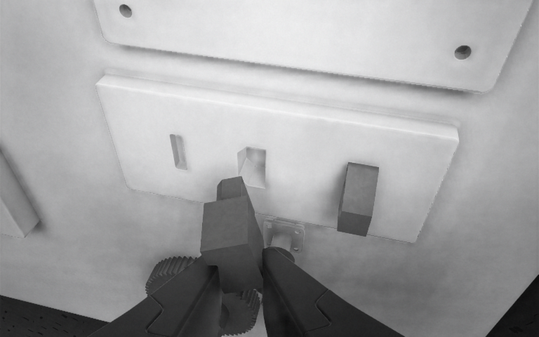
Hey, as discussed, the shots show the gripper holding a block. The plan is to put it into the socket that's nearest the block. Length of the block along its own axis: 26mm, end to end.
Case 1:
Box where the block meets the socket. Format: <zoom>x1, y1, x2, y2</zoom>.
<zoom>30, 40, 310, 320</zoom>
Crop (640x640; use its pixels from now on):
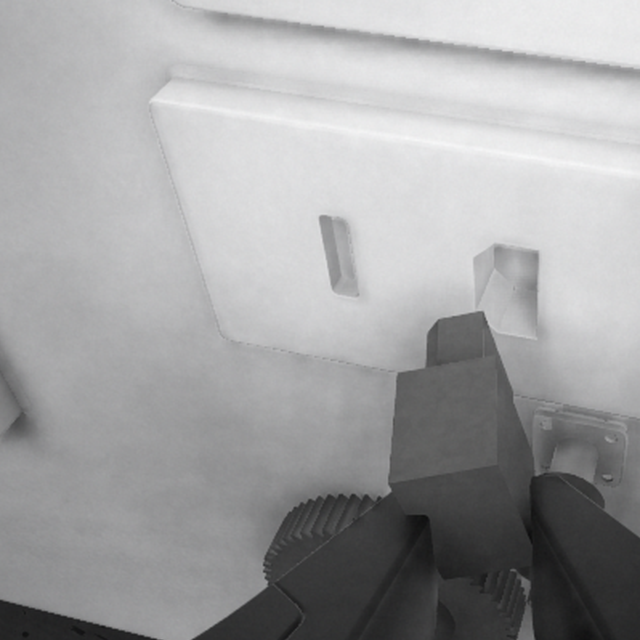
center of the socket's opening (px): (507, 293)
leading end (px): (469, 358)
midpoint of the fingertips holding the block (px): (494, 499)
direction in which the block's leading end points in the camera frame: [-0.06, -0.69, 0.72]

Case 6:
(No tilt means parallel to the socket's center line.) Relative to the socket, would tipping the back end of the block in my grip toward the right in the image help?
No

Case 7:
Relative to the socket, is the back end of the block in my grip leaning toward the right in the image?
Yes

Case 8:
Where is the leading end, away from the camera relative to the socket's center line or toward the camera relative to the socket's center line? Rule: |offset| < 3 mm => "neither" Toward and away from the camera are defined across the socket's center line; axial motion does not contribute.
toward

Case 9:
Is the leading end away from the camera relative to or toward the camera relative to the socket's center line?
toward
